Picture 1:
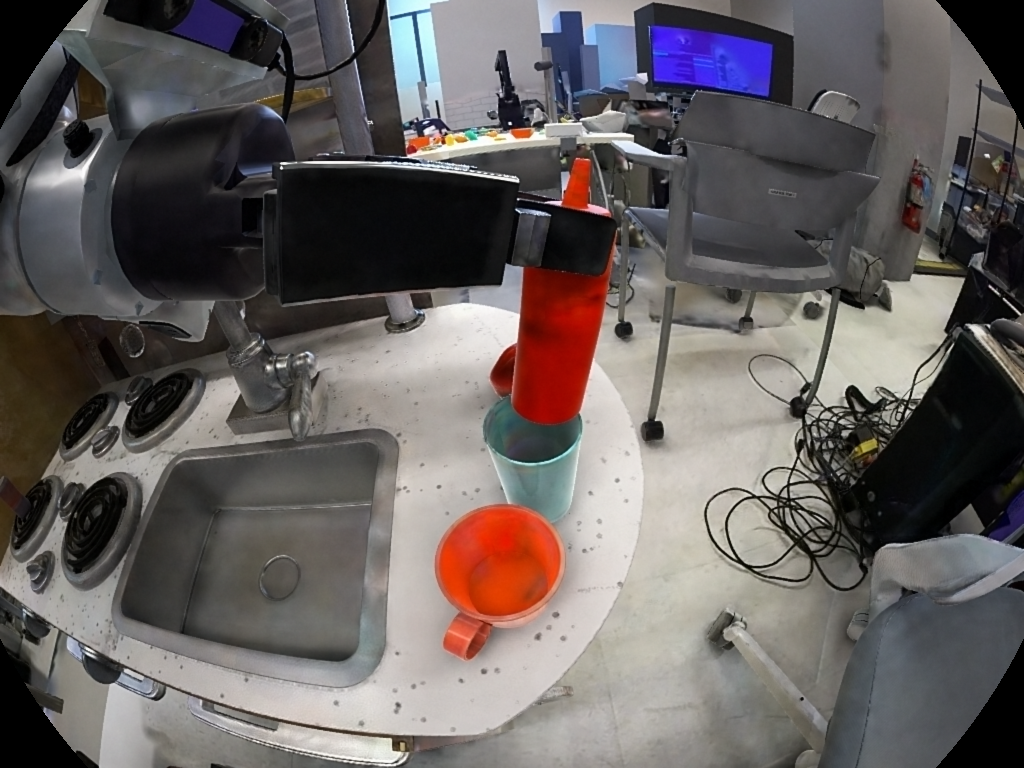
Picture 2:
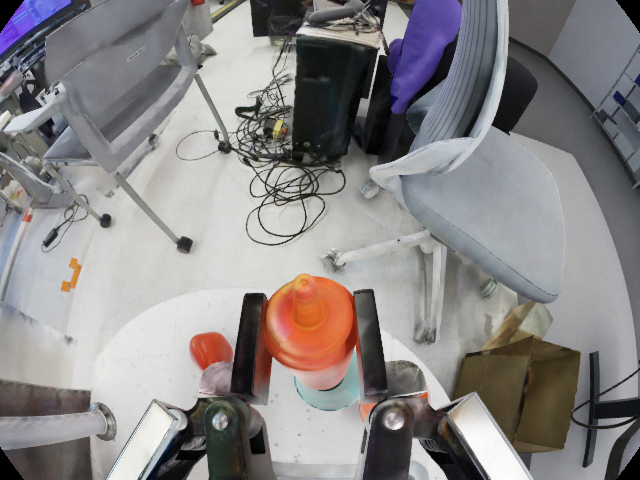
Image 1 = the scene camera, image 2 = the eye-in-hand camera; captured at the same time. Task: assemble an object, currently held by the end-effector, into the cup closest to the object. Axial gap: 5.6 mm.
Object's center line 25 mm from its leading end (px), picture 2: [319, 359]

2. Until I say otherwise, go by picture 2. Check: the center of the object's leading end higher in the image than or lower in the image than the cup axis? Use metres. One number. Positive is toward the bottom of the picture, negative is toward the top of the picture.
-0.0088

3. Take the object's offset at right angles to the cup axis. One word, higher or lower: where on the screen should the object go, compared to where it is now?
lower

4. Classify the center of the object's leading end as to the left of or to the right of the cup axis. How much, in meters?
0.0072 m left
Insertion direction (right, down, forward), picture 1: [0.10, 0.75, 0.65]
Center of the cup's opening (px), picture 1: [532, 424]
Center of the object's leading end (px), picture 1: [546, 402]
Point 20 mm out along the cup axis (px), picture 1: [529, 393]
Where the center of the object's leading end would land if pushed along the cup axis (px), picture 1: [546, 410]

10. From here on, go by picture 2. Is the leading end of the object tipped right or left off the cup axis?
Right

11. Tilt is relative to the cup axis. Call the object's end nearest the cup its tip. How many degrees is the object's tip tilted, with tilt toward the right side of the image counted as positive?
4.0°
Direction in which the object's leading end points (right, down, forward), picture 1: [-0.01, 0.81, 0.59]
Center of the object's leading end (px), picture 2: [320, 364]
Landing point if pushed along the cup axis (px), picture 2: [320, 364]
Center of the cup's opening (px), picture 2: [331, 376]
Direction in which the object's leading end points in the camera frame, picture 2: [0.02, 0.55, 0.84]

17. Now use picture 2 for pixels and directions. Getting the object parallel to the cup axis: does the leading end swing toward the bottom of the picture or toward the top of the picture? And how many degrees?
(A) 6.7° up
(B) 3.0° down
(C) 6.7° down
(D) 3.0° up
A

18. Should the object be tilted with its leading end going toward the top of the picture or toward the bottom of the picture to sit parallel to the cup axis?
Up
